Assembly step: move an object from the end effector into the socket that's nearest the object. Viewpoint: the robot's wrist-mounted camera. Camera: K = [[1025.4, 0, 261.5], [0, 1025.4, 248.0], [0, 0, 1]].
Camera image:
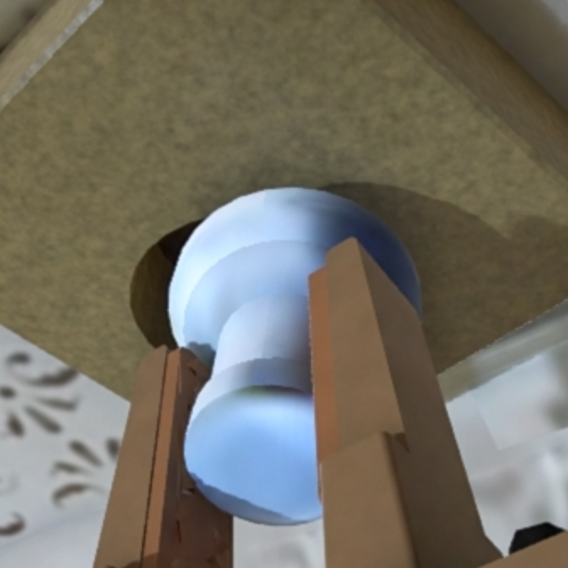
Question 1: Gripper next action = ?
Swing the object's tail end 3 degrees to the right and 14 degrees away from the viewer, pivoting on its leading end. Shift the object 6.3 mm to the left and 13.8 mm away from the viewer. Then slide it straight in.
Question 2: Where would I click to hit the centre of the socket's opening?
(252, 307)
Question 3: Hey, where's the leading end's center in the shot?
(296, 300)
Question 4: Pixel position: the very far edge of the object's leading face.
(286, 399)
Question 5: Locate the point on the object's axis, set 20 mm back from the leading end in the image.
(283, 387)
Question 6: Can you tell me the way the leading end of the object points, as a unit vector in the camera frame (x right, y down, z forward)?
[0.10, -0.47, 0.88]
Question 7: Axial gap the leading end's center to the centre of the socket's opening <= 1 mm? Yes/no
No
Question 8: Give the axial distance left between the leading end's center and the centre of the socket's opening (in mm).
11.6
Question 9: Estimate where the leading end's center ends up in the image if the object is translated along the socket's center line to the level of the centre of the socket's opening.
(298, 243)
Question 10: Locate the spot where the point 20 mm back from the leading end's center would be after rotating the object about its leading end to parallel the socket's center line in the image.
(290, 416)
